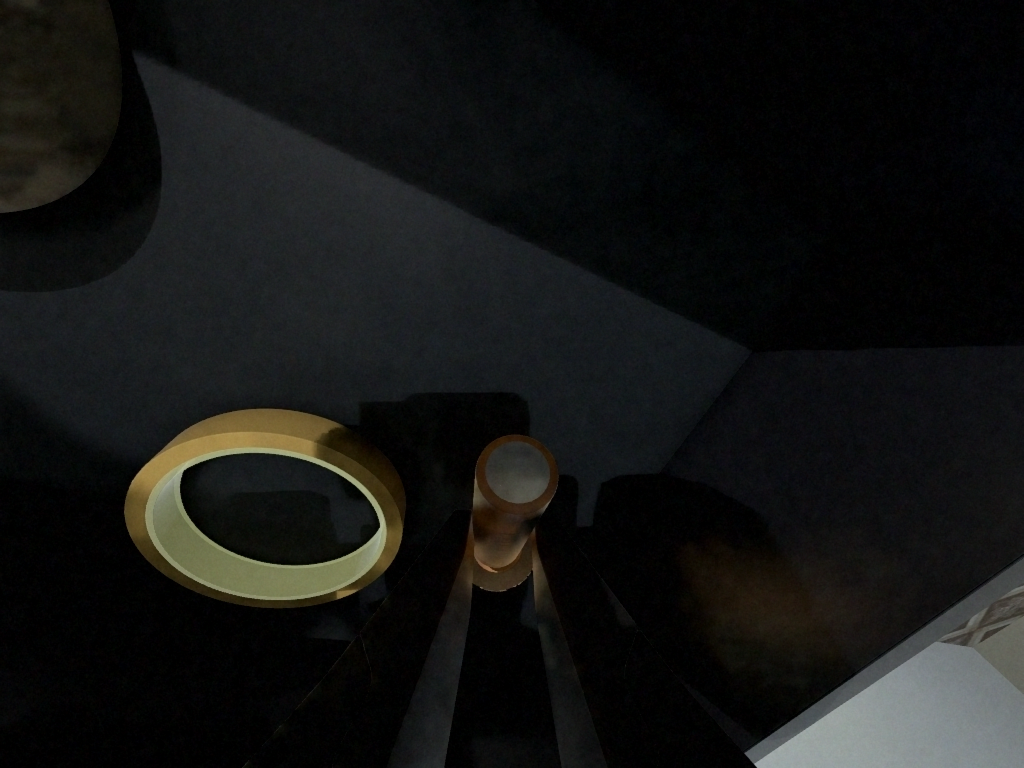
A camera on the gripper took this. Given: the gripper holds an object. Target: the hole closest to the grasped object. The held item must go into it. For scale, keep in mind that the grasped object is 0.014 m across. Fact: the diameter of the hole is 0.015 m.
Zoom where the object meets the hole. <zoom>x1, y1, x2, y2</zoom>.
<zoom>410, 470, 550, 610</zoom>
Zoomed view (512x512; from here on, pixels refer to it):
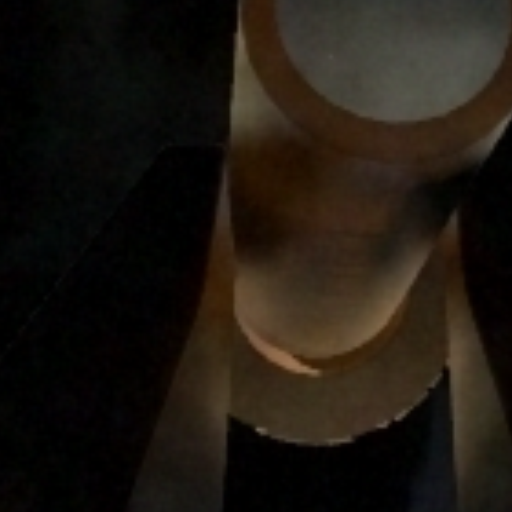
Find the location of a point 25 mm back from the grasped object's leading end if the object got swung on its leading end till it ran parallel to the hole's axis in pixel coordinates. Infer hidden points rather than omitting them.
[286, 227]
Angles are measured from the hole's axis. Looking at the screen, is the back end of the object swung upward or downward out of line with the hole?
upward
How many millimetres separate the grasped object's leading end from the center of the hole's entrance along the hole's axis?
Can't tell exactly when looking along the axis: about 0 to 13 mm. A look from the side would settle it.
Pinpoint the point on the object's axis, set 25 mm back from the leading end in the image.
[344, 164]
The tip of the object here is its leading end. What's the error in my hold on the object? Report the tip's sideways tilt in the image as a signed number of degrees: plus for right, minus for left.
-8°
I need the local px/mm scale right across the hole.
12.2
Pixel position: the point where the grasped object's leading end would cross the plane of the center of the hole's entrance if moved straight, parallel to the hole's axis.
[322, 268]
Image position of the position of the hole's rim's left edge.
[228, 271]
